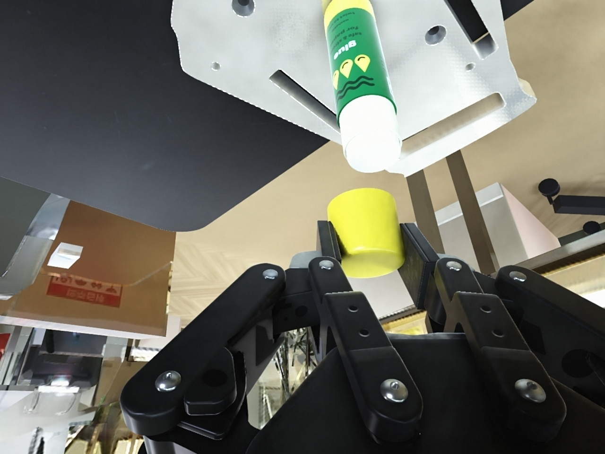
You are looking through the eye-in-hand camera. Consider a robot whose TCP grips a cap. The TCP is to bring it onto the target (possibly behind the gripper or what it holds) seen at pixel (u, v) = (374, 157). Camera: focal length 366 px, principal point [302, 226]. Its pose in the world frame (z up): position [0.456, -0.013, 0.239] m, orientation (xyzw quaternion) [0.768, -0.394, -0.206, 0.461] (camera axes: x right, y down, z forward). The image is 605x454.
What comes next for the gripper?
Move the cap 9.6 mm to the right and 9.7 mm nearer to the camera. Then slide it straight on.

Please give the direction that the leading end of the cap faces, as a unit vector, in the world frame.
[0.00, -0.01, -1.00]

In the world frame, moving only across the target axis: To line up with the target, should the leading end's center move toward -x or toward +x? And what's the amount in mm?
+x, 13.6 mm

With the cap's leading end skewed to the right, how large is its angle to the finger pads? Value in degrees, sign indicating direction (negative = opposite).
-2

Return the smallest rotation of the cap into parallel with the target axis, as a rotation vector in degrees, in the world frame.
[1, 0, 0]

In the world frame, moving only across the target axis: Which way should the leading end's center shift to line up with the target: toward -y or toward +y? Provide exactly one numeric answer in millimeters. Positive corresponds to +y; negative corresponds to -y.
1.6

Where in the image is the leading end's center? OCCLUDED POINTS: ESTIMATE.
[360, 207]

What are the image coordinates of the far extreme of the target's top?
[376, 173]

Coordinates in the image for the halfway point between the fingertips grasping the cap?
[362, 239]

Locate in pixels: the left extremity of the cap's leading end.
[327, 212]

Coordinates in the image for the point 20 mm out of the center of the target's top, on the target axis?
[380, 192]

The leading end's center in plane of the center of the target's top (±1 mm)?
no

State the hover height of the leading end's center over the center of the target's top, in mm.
19.6 mm

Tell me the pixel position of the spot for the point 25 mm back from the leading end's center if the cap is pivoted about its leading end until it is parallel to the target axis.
[368, 256]

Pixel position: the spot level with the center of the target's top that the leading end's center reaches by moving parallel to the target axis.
[355, 173]
